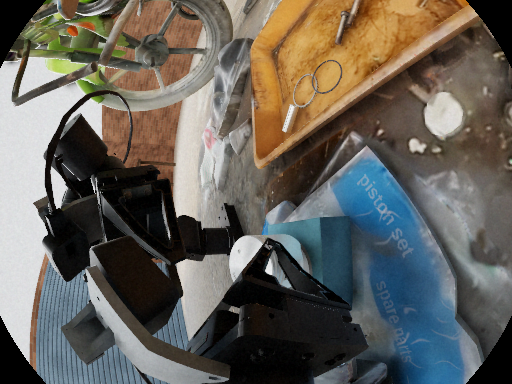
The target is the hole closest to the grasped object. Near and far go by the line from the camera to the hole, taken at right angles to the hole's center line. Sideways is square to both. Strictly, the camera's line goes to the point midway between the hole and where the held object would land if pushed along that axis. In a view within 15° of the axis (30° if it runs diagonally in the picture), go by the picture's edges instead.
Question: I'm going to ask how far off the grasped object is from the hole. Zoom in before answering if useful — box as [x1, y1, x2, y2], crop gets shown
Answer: [230, 210, 350, 330]
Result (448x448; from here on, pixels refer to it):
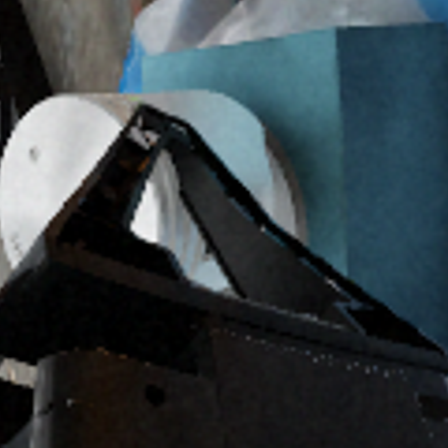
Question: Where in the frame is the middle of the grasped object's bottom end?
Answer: [198, 190]
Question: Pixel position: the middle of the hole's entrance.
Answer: [227, 220]
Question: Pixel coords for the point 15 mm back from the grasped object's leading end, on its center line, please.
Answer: [161, 198]
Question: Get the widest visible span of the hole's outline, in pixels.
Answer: 202
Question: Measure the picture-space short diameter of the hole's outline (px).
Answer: 121
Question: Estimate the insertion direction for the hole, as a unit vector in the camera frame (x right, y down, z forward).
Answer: [0.89, 0.05, 0.45]
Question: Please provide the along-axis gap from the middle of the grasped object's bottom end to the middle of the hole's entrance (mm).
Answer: 10
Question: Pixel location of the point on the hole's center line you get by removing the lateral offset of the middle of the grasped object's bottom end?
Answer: [196, 226]
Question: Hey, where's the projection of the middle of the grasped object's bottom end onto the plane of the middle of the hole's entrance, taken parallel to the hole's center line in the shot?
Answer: [229, 185]
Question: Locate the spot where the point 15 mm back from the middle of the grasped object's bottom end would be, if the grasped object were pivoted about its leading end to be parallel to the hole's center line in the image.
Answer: [150, 198]
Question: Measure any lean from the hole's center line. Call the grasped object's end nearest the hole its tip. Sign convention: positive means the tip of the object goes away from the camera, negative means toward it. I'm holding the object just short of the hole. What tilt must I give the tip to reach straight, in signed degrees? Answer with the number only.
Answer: -17
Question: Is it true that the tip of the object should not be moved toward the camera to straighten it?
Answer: No
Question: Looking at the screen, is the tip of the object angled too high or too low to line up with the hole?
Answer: Too high
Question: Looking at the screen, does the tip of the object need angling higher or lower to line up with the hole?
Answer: Lower
